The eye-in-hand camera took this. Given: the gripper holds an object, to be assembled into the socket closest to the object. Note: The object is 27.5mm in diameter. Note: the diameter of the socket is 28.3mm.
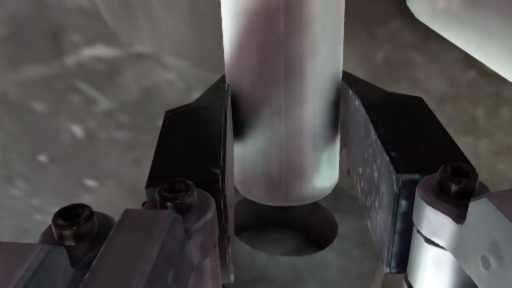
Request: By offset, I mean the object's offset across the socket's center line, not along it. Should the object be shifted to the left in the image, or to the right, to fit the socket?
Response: It should be shifted to the right.
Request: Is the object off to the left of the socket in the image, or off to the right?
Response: It's off to the left.
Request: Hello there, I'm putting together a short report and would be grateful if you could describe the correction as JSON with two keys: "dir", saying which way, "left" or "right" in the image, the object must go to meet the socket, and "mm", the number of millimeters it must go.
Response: {"dir": "right", "mm": 0.7}
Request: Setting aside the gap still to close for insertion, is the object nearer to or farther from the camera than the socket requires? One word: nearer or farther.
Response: farther
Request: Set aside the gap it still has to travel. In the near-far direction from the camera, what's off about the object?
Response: It's too far from the camera.
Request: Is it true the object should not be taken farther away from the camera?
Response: Yes
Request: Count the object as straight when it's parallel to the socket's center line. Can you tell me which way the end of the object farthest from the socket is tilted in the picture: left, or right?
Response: Left
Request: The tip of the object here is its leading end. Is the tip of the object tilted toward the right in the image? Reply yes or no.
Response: yes
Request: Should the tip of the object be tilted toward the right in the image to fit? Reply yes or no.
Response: no
